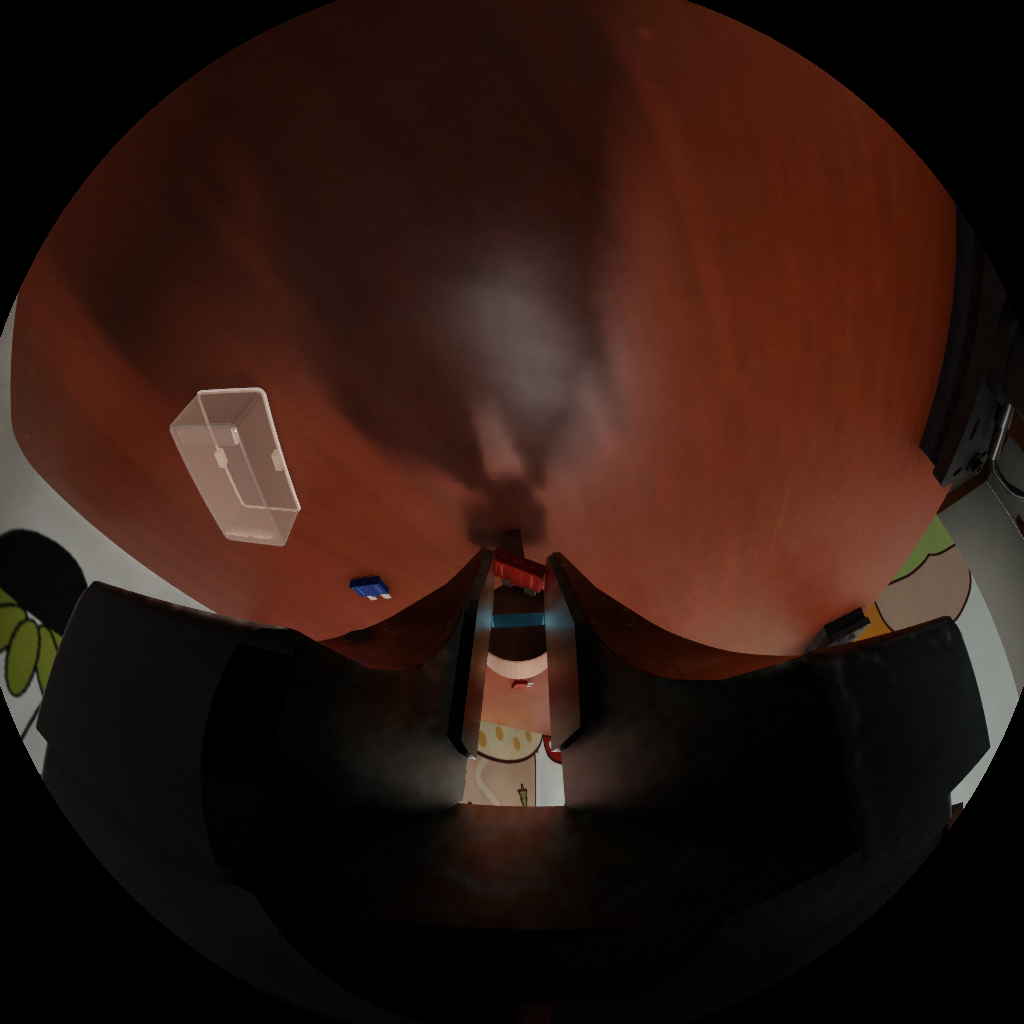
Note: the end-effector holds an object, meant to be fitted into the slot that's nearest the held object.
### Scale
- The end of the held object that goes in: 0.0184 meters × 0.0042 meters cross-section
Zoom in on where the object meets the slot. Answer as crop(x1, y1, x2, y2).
crop(450, 540, 570, 660)
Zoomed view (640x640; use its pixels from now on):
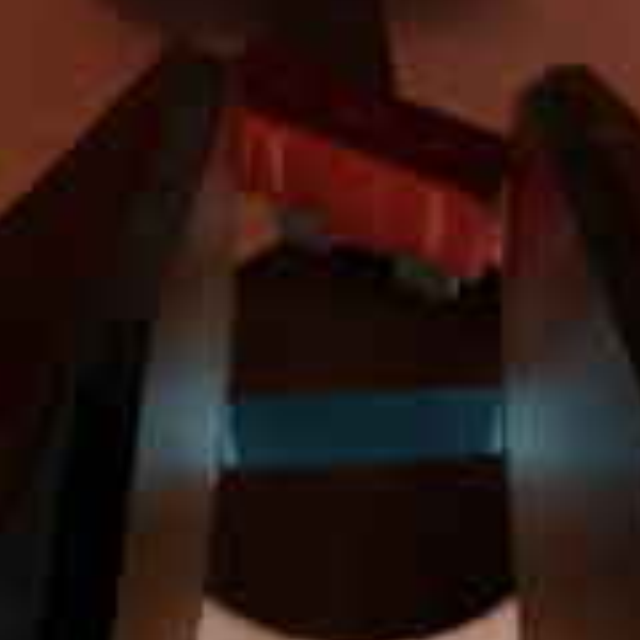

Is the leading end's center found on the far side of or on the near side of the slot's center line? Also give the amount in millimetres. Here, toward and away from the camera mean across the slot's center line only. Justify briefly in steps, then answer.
Leading end at [363, 265], slot at [362, 428]
Gap along the axis ≈ 0.3 mm
Pushed straight in, it lands at [364, 267]
Its miss has a component of 160.4 px to the far side
Scale that way ≈ 12.48 px/mm
Offset = 160.4 / 12.48 = 12.9 mm
=> far side, 12.9 mm

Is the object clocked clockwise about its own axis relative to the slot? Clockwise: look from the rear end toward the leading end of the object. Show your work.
Across its leading end, its midline runs from [275, 230] to [454, 301]
Matched to the slot, that would run from [265, 269] to [461, 261]
So it's rolled about 28° clockwise
=> yes

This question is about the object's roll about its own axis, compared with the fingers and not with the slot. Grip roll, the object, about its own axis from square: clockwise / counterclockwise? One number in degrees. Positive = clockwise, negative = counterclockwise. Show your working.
Across its leading end, its midline runs from [275, 230] to [454, 301]
Square in the fingers, that would run from [265, 263] to [462, 267]
So it's rolled about 23° clockwise
=> 23

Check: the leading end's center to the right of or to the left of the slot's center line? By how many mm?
right, 0.5 mm

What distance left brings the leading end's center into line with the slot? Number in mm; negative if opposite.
0.5
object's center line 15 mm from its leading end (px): [364, 155]
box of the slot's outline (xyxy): [223, 388, 503, 466]
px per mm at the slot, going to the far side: 13.0
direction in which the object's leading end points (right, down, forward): [0.01, 0.66, 0.75]
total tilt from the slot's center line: 1°
